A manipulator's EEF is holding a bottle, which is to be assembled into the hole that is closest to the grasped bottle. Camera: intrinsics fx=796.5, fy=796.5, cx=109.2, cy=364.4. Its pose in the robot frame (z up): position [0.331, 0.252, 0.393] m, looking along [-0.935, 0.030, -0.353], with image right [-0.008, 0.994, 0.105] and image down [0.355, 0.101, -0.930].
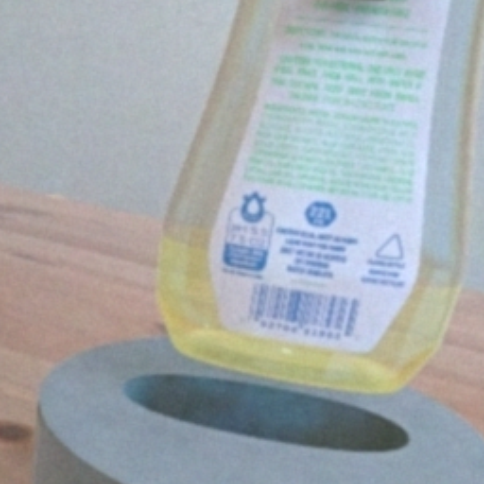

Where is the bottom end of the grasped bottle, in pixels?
(284, 359)

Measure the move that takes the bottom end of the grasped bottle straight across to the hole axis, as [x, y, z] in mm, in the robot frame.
[4.7, -4.7, 0.0]

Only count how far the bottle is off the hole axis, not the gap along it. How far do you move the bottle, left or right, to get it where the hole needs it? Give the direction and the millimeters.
3 mm left

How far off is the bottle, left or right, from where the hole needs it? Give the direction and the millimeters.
3 mm right

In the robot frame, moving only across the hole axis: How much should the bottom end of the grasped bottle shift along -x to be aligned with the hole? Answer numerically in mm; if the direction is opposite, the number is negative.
-5

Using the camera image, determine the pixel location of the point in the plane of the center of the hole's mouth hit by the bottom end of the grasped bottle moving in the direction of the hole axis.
(276, 404)

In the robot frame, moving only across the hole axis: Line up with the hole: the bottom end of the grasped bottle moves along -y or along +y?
-y

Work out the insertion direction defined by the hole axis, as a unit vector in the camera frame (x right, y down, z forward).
[-0.11, 0.93, 0.35]

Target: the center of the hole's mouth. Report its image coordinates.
(262, 410)

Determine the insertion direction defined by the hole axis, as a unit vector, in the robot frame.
[0.00, 0.00, -1.00]

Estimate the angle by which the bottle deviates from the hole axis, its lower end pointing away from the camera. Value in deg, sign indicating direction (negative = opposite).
0

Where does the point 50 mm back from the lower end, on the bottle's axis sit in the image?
(324, 173)

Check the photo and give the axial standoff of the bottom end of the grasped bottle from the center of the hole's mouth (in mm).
14 mm

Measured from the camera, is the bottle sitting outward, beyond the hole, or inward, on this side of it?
Outward

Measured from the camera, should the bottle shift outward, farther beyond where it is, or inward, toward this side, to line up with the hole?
Inward

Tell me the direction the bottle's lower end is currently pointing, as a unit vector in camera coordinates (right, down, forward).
[-0.12, 0.93, 0.35]
